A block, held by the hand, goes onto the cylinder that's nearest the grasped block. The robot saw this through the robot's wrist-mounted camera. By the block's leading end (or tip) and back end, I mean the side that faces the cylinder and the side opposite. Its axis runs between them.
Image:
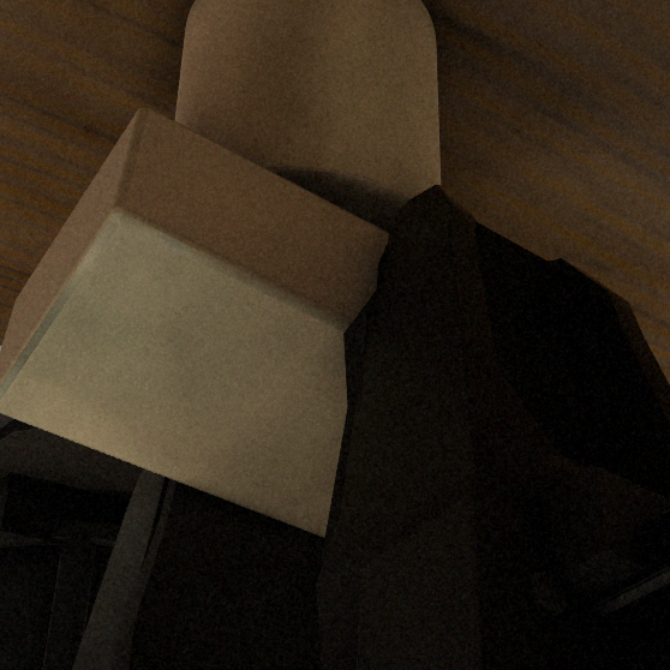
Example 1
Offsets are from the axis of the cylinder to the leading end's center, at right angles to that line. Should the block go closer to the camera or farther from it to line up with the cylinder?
Closer

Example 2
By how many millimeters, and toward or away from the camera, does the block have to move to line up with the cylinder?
3.9 mm toward the camera.

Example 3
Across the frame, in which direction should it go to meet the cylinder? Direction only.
left

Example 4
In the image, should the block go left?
Yes

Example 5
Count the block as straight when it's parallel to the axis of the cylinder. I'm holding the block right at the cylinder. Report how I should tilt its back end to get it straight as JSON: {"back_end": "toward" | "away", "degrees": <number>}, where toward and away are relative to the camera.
{"back_end": "away", "degrees": 13}
